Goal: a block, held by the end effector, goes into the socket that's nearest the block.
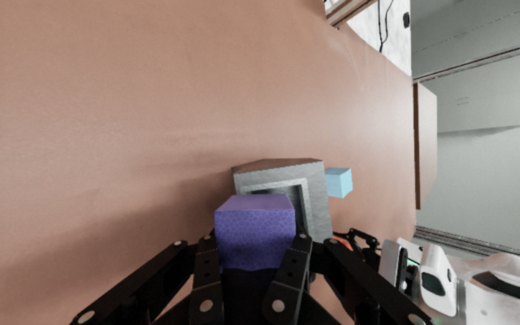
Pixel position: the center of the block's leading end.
(259, 221)

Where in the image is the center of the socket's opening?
(277, 215)

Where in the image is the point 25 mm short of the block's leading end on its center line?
(258, 231)

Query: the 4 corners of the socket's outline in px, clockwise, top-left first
(245, 191), (301, 184), (309, 239), (254, 245)

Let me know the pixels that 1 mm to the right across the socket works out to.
0.9

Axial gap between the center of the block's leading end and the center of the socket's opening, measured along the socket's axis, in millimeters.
Hard to tell at this size: probably 1 to 20 mm. A closer look would help.

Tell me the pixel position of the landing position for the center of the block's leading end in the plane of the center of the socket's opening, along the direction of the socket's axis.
(260, 220)

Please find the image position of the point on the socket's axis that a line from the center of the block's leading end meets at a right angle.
(277, 217)

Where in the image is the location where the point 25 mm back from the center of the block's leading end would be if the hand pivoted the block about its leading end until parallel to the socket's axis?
(257, 233)

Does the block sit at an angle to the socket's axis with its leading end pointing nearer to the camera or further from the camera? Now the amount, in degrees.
5.3° further

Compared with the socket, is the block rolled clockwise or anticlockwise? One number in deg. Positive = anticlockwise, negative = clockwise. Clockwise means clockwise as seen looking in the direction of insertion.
-6.2

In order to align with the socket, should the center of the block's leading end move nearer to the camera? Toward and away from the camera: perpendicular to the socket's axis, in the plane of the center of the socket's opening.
yes

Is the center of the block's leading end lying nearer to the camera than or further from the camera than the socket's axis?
further

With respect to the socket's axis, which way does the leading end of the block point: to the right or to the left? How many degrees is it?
2.3° left
